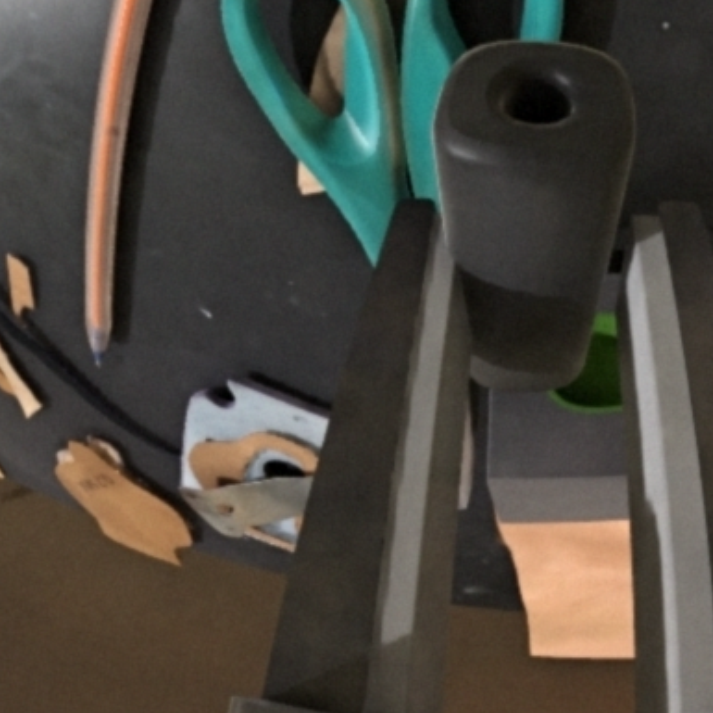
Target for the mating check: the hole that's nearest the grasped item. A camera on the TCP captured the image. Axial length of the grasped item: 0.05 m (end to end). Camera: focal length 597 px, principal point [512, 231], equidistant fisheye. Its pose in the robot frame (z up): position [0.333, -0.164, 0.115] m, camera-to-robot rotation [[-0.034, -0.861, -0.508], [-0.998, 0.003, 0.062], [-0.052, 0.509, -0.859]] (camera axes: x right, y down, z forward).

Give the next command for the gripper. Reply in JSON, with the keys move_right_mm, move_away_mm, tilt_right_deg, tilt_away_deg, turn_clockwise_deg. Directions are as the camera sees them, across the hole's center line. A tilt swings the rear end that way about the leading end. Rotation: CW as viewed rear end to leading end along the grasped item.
{"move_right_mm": 13.1, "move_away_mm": 6.6, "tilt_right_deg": -4, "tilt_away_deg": 5, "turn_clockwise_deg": 0}
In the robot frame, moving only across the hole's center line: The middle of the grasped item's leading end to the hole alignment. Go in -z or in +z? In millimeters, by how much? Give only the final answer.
-z, 5.5 mm
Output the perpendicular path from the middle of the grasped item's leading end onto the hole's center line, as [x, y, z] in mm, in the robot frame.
[1.9, -13.4, -5.5]
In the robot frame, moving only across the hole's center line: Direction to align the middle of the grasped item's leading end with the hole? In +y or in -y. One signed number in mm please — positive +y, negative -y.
-13.4
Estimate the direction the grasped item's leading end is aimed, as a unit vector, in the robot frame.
[-0.91, 0.07, -0.41]
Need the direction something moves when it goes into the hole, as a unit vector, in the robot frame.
[-0.95, 0.00, -0.32]
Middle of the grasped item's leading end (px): [524, 341]
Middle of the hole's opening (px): [603, 360]
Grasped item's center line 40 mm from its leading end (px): [538, 162]
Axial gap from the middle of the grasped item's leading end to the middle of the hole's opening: 16.9 mm
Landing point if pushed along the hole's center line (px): [527, 389]
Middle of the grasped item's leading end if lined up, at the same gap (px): [612, 308]
